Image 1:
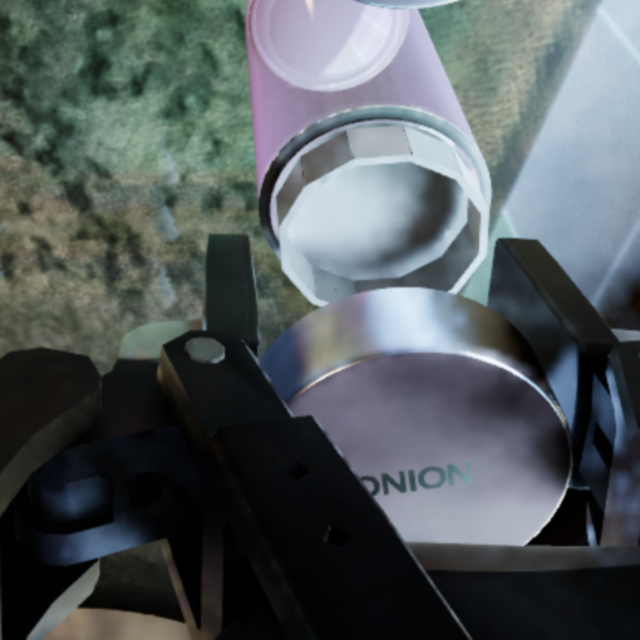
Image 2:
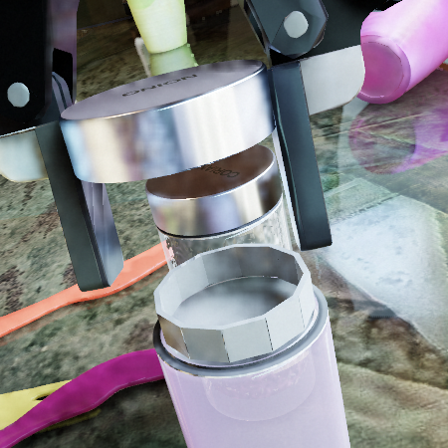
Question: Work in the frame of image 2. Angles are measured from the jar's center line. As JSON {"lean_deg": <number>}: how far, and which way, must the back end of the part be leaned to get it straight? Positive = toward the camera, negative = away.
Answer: {"lean_deg": 6}
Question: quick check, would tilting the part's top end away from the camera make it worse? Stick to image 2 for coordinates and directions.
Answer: yes
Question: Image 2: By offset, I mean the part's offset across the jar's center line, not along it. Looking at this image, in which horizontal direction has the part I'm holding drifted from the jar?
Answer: To the left.
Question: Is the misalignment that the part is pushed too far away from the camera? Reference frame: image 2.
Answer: No
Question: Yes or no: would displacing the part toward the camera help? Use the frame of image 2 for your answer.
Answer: No
